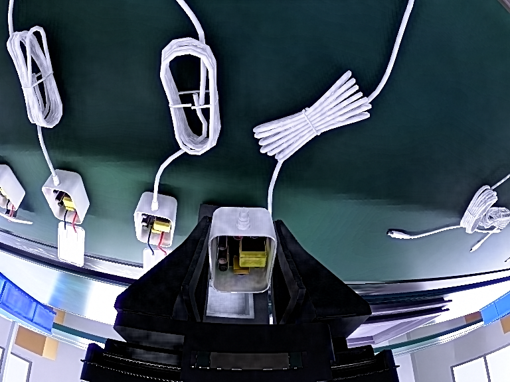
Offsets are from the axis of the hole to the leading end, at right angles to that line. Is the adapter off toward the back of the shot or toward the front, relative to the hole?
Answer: Toward the back

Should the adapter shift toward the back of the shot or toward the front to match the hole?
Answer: Toward the front

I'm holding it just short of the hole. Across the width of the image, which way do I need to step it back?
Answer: To the left.

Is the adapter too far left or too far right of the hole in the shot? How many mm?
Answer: Right, 4.2 mm

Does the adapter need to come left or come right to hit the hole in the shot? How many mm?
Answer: Left, 4.2 mm

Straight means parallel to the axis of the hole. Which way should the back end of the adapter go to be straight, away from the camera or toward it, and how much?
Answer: Toward the camera, 11 degrees.

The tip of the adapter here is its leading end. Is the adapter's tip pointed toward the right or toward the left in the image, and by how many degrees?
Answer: Toward the right, 12°
